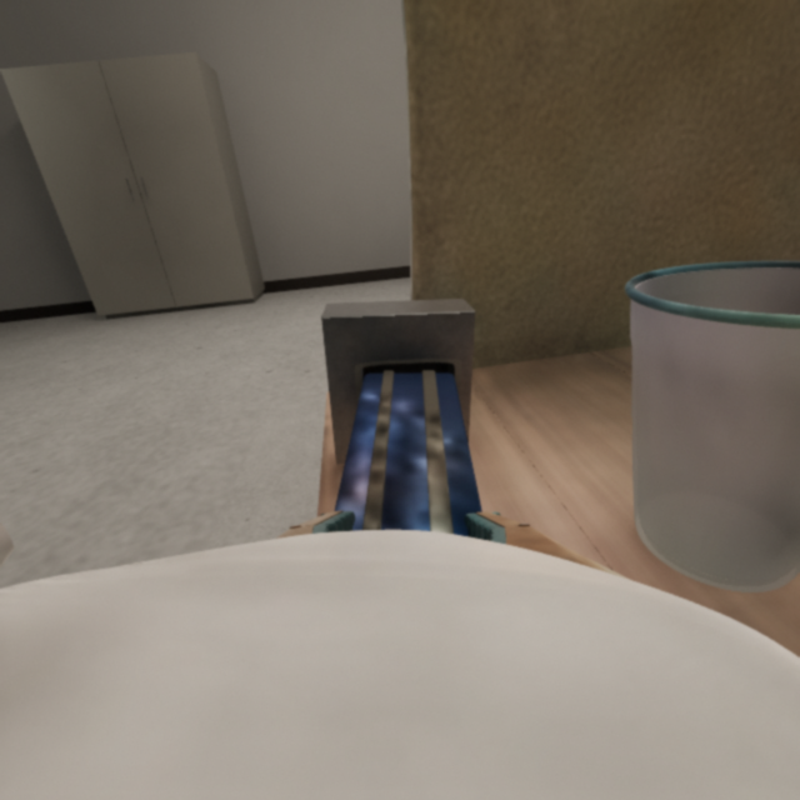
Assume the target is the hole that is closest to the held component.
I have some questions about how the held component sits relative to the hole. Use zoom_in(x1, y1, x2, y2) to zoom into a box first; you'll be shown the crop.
zoom_in(310, 280, 600, 570)
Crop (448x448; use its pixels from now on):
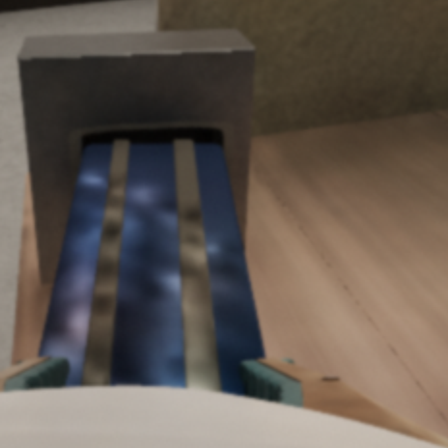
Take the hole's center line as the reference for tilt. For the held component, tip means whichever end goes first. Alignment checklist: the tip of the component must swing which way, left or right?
left
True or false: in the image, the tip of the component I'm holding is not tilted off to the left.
True
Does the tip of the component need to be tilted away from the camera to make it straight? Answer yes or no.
yes
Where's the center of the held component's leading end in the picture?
(153, 174)
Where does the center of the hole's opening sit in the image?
(152, 169)
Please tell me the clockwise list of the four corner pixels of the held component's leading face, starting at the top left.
(84, 139), (221, 138), (218, 208), (88, 208)
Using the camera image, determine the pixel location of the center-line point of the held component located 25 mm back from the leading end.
(153, 205)
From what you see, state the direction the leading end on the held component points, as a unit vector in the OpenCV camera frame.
[0.02, -0.48, 0.88]
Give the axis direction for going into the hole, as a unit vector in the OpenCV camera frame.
[-0.07, -0.41, 0.91]
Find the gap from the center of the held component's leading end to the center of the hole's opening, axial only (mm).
4.7
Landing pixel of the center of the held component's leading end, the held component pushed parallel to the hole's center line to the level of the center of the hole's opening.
(152, 170)
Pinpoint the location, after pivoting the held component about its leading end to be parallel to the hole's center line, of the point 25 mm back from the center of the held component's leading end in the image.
(159, 200)
